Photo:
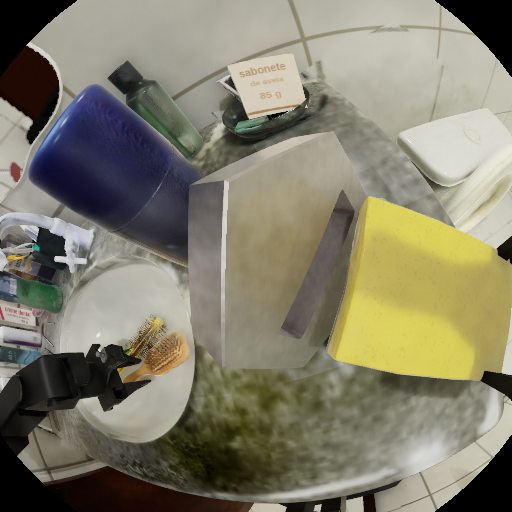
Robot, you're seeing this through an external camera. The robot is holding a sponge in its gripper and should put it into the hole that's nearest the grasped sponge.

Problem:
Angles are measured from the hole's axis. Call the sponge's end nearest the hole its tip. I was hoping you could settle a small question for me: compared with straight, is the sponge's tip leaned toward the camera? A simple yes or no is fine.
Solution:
Yes
